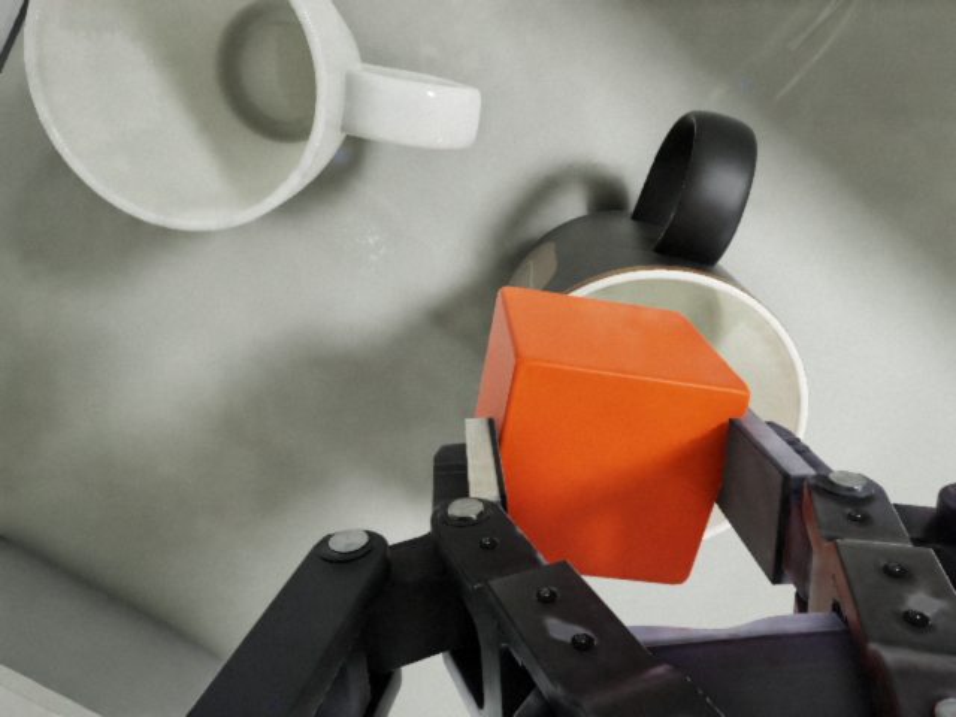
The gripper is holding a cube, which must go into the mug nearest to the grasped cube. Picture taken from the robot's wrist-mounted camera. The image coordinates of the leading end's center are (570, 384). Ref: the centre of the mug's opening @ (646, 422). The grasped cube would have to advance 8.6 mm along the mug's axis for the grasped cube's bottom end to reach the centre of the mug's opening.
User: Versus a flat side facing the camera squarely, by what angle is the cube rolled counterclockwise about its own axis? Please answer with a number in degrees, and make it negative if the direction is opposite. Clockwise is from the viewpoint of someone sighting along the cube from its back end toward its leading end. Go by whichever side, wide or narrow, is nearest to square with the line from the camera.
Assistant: -32
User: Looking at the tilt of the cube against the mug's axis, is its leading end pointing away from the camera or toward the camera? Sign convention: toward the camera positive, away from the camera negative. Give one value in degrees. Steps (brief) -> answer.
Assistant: If it were straight, the cube would be seen about 24° from end-on
It's seen about 26° from end-on
Its back end leans 26 - 24 = 2° away from the camera, so its leading end points toward the camera
Answer: 2
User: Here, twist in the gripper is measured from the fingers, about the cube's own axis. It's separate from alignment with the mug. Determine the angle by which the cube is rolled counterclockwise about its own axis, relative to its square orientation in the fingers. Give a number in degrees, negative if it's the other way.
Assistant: -13
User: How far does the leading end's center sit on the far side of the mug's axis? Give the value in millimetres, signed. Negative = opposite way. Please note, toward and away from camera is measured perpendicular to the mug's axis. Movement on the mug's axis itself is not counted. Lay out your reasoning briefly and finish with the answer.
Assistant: Leading end at (570, 384), mug at (646, 422)
Gap along the axis ≈ 8.6 mm
Pushed straight in, it lands at (568, 371)
Its miss has a component of 69.6 px toward the camera
Scale that way ≈ 3.18 px/mm
Offset = 69.6 / 3.18 = 21.9 mm
Answer: -21.9
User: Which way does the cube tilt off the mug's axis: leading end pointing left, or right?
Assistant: Left
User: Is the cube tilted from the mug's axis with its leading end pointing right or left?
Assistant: Left
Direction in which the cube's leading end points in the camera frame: [-0.05, -0.38, 0.92]
